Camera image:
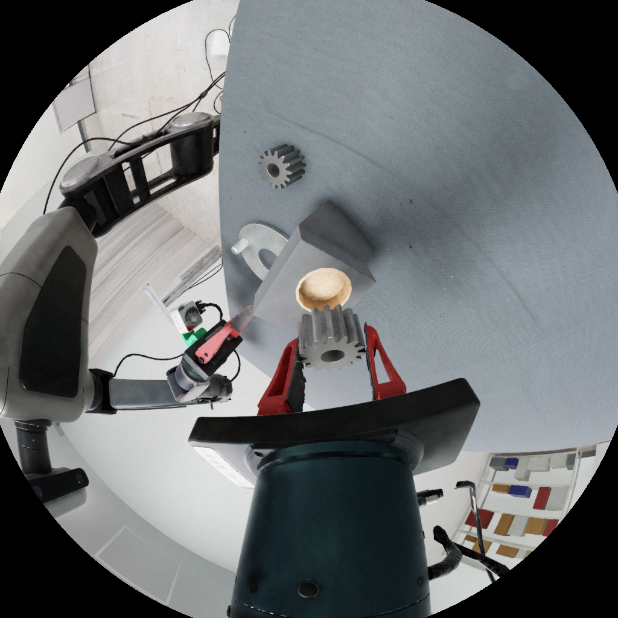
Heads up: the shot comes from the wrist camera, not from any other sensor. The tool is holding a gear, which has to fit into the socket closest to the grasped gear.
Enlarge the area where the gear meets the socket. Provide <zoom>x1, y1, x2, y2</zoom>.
<zoom>240, 210, 390, 360</zoom>
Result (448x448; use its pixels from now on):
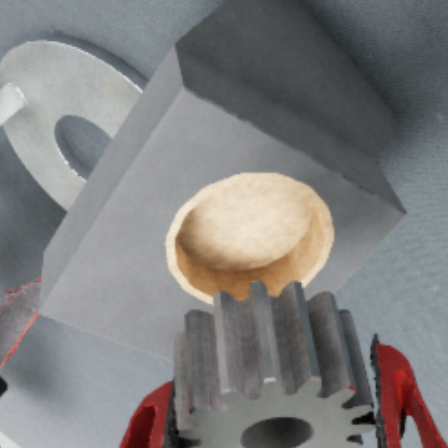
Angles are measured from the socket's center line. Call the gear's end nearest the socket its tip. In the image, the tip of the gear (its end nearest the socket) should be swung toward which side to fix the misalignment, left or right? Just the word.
left
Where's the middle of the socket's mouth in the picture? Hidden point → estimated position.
(251, 245)
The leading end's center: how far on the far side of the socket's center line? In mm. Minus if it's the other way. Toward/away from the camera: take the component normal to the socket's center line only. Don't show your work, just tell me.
-7.8
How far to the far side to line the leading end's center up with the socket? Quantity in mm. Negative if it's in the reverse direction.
7.8
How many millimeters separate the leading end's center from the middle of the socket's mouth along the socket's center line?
45.3 mm
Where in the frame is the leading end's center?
(264, 341)
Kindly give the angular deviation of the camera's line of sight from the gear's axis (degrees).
52°
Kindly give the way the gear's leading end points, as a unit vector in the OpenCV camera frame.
[-0.05, -0.74, 0.67]
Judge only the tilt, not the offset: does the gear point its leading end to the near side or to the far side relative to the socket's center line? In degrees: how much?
Near side, 5°
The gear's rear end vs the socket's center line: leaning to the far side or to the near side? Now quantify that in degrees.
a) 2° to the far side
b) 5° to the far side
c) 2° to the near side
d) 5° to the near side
b
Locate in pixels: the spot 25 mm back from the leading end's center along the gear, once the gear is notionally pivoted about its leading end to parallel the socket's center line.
(285, 426)
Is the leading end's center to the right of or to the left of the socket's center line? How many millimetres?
Left, 3.0 mm
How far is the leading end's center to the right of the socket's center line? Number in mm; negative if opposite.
-3.0
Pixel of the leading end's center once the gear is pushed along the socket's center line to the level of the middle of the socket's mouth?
(235, 227)
